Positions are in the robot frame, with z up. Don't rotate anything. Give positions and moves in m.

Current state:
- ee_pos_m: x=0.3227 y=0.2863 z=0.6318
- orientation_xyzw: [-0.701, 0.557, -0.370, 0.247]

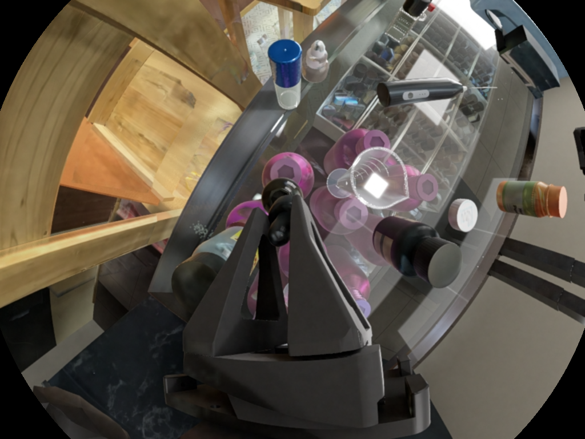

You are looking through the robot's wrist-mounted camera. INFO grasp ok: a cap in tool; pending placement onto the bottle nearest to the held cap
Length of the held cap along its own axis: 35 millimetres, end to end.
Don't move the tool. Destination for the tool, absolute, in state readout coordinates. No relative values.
x=0.3227 y=0.2863 z=0.6318
